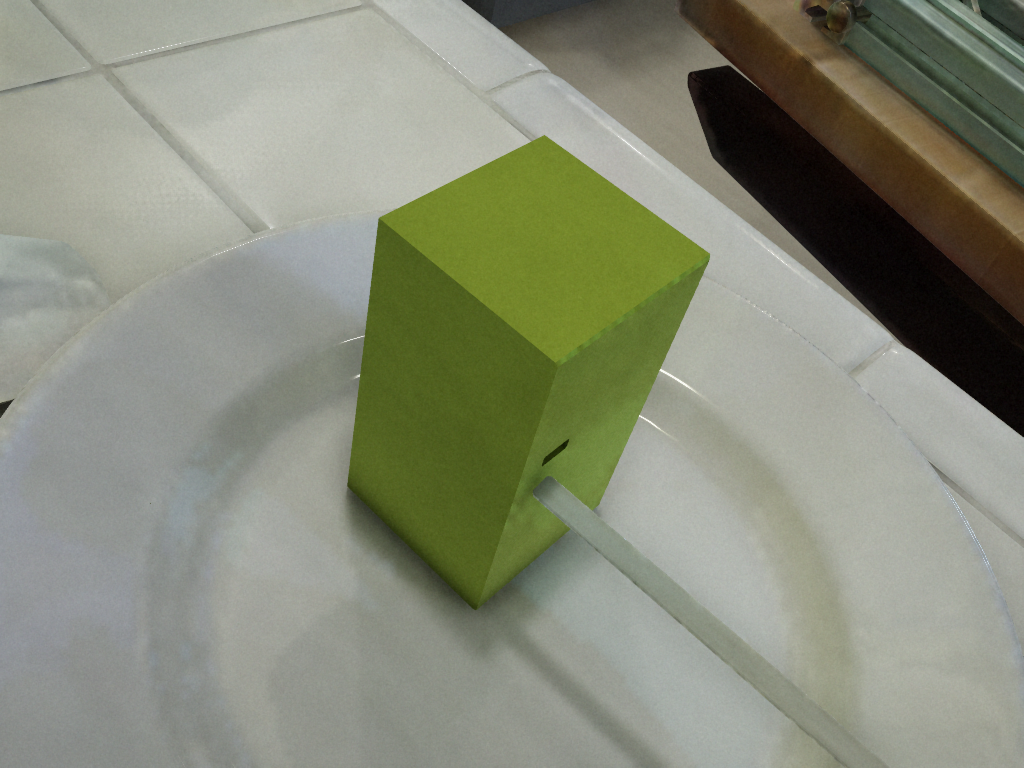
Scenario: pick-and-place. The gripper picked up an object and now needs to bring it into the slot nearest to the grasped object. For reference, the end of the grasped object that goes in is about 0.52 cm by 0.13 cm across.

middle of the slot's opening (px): (555, 452)
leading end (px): (540, 484)
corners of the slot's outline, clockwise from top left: (544, 457), (570, 437), (566, 447), (540, 467)
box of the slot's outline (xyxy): [540, 437, 570, 467]
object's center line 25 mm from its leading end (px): (648, 579)
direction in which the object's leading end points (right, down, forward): [-0.72, -0.61, 0.33]
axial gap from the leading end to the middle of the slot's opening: 1.3 mm
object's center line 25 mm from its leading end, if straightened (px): (647, 579)
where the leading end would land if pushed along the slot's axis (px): (534, 479)

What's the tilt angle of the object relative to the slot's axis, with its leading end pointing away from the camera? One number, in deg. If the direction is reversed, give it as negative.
-1

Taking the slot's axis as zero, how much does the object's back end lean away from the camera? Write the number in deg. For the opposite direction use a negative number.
+1

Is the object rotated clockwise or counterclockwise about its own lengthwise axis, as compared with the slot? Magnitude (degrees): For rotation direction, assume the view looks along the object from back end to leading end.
19° counterclockwise

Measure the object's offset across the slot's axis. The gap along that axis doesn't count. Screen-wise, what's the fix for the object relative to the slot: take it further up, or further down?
Take it further up on the screen.

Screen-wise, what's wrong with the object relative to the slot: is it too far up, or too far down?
It's too far down on the screen.
